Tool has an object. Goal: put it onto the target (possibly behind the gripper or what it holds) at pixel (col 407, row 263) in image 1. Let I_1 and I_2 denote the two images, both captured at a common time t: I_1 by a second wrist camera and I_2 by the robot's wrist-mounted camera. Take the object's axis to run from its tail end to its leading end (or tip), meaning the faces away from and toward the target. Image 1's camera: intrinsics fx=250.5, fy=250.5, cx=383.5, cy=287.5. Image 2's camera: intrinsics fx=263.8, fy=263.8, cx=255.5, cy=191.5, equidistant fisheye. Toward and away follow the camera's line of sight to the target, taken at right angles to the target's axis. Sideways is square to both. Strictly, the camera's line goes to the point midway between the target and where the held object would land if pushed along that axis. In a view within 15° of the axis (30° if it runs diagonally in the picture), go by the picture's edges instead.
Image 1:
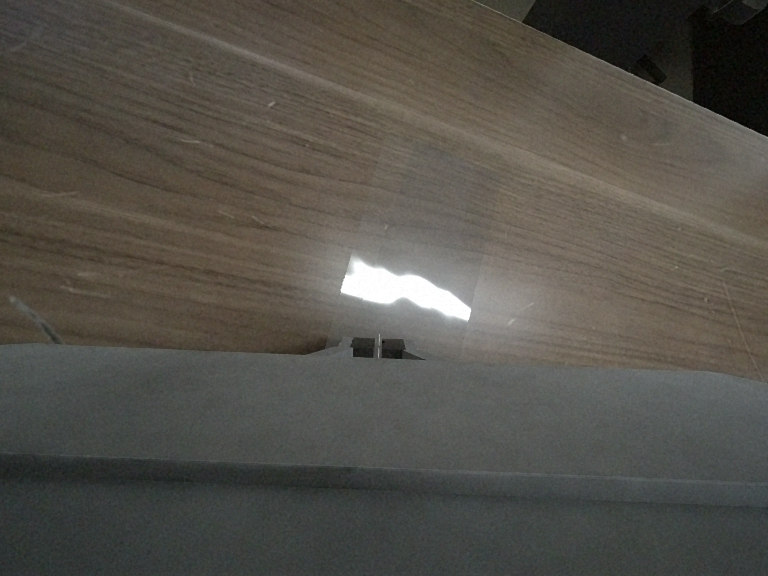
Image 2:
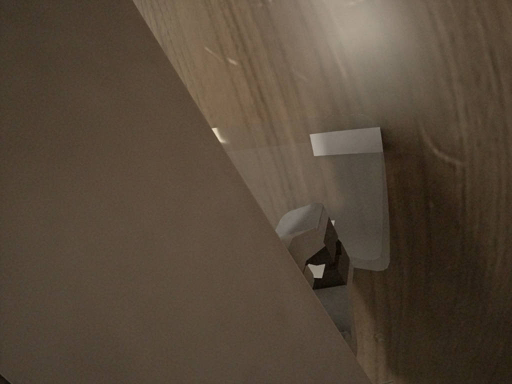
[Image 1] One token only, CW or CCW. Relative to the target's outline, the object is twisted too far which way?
CW

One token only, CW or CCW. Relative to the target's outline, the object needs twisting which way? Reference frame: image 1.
CCW

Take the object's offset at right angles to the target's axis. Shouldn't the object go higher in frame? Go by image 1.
Yes

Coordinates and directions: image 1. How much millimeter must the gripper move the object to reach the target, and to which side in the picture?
11.9 mm to the left

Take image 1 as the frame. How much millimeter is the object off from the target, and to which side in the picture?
11.9 mm to the right

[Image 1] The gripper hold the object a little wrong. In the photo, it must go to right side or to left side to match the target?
Left side
